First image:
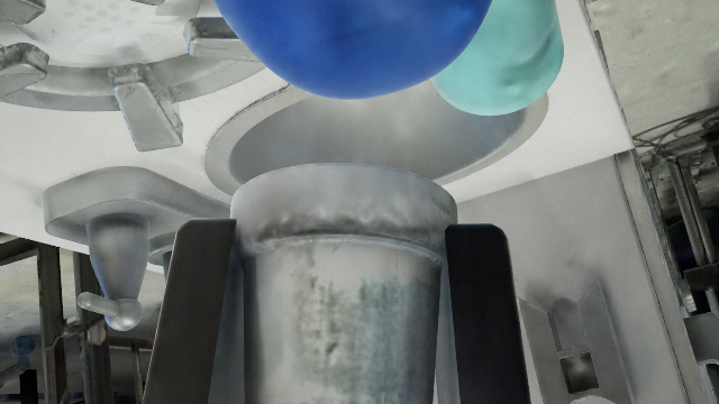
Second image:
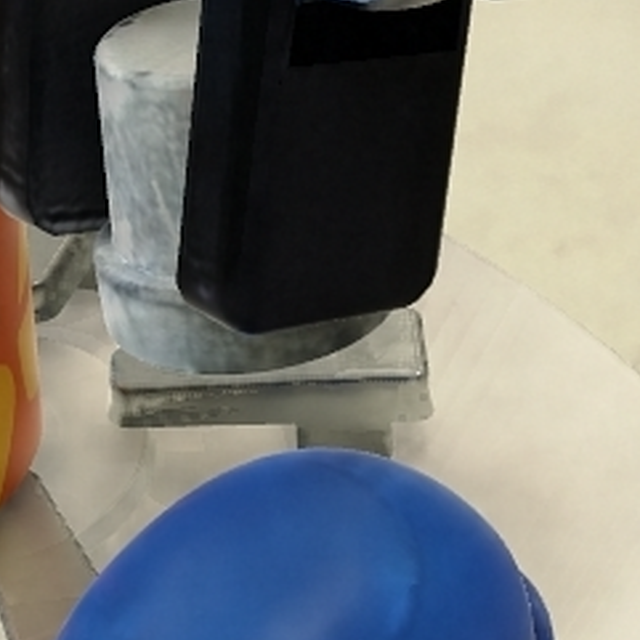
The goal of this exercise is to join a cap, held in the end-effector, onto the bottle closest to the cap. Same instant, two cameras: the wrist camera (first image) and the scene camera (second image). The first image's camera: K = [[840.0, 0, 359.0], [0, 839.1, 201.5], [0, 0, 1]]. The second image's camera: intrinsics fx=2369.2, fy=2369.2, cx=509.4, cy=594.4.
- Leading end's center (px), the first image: (344, 207)
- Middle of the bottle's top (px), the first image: (376, 67)
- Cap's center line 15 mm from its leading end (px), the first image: (340, 338)
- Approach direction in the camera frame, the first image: [-0.18, -0.93, 0.33]
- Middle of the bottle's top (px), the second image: (293, 514)
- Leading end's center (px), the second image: (254, 303)
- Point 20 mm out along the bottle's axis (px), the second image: (283, 339)
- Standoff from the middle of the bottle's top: 18 mm
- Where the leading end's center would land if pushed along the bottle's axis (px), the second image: (264, 461)
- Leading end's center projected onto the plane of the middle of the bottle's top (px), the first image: (318, 67)
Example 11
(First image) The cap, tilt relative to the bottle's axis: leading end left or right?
Right
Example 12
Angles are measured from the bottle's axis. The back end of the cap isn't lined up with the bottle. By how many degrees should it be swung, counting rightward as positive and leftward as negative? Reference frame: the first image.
+11°
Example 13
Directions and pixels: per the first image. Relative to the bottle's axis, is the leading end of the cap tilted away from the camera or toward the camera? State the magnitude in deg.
Away, 4 degrees
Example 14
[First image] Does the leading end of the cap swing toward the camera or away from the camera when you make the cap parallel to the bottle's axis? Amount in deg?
Toward, 4 degrees
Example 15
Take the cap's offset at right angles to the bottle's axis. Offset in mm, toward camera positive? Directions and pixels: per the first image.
3 mm
